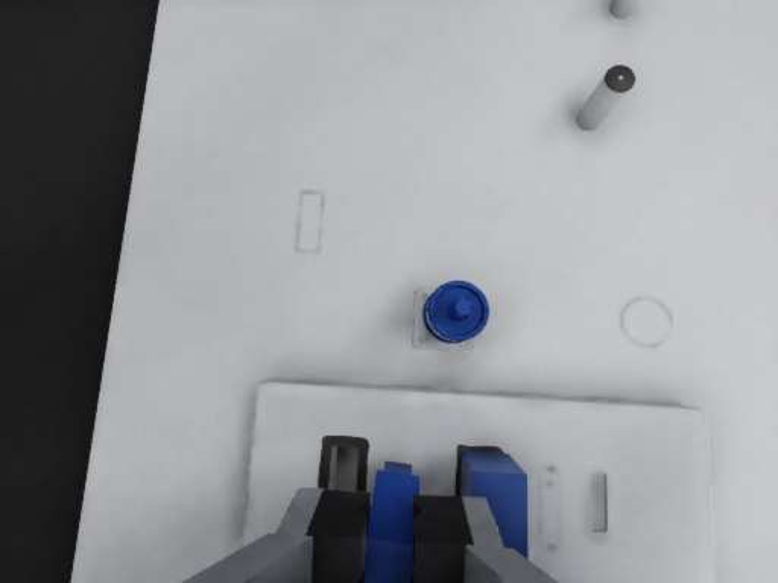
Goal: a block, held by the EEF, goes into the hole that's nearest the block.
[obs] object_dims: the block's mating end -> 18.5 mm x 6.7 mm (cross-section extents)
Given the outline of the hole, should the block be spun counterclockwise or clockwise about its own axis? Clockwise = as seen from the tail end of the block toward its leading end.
Counterclockwise

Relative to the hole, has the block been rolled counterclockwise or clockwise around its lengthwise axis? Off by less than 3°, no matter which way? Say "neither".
Clockwise

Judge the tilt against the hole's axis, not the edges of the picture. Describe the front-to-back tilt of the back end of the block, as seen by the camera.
Leaning away from the camera

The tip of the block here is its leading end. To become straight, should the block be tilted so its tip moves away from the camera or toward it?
It should be tilted so its tip moves away from the camera.
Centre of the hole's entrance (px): [342, 485]
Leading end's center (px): [393, 500]
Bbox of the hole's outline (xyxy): [324, 445, 359, 527]
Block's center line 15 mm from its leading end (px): [390, 534]
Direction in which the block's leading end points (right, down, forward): [0.05, 0.05, 1.00]
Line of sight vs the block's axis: 25°
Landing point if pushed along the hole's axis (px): [393, 494]
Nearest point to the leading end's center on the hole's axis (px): [339, 490]
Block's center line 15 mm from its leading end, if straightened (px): [390, 527]
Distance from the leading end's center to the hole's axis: 13.5 mm
